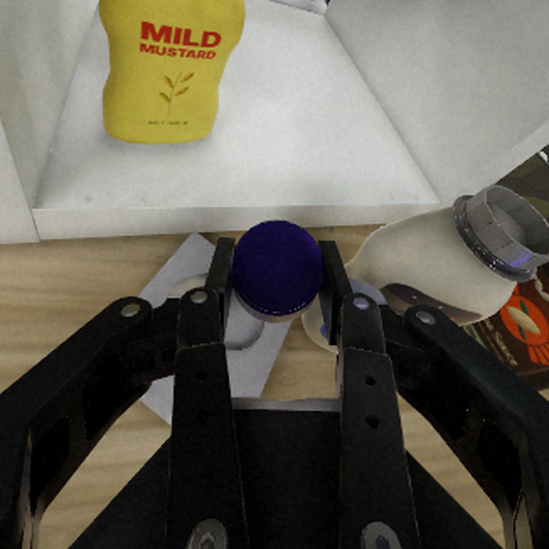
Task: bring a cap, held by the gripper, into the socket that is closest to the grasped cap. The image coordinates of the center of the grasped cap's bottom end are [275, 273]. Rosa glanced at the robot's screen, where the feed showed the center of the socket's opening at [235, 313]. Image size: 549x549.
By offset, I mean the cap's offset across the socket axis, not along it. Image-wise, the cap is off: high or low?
Low

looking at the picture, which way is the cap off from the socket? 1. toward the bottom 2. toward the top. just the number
1

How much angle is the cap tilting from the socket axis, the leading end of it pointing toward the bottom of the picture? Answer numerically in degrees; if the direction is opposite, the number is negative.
-6

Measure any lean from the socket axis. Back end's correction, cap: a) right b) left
a

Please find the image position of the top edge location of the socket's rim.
[238, 280]

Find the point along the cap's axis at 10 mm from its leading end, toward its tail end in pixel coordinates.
[277, 265]

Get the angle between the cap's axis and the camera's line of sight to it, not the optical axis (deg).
17°

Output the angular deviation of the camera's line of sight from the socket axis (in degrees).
21°

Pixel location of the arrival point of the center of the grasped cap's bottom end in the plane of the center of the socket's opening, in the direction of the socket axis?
[231, 325]

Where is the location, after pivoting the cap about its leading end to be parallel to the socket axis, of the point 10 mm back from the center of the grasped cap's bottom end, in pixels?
[283, 264]
